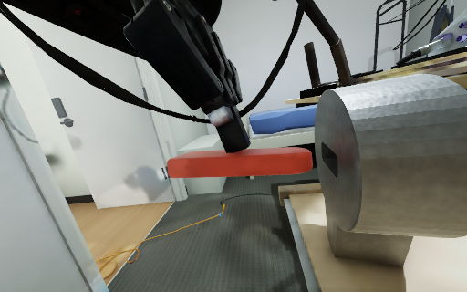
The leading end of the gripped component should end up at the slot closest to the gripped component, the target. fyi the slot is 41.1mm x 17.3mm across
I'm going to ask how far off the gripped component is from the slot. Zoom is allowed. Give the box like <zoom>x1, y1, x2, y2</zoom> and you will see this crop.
<zoom>170, 50, 390, 270</zoom>
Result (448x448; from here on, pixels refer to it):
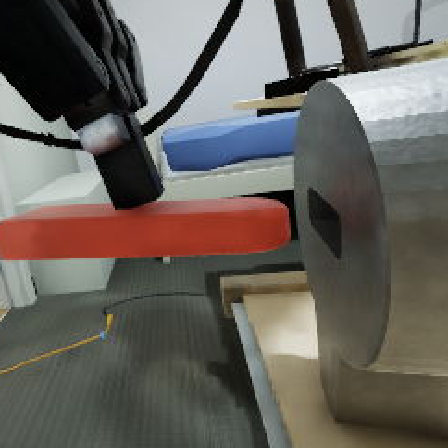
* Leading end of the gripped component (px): (287, 220)
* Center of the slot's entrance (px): (322, 218)
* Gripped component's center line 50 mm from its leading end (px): (159, 225)
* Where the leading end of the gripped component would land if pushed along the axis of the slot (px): (325, 218)

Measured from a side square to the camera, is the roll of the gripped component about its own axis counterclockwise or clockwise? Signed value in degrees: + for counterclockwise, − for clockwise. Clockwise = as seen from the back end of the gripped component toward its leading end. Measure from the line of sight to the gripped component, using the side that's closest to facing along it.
-13

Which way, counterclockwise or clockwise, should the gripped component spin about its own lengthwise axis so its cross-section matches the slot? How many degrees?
Clockwise, 8°

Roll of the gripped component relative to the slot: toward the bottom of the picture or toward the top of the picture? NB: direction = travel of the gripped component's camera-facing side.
Up

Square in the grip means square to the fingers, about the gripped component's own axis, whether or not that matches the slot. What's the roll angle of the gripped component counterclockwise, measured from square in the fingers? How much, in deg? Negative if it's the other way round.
2

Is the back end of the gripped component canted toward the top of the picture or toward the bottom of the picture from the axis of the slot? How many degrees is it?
Up, 1°

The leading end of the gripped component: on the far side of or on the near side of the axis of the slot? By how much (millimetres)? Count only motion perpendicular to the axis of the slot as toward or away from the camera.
Hard to tell from this view: somewhere between 9 mm to the near side and 2 mm to the far side. A closer look or another angle would help.
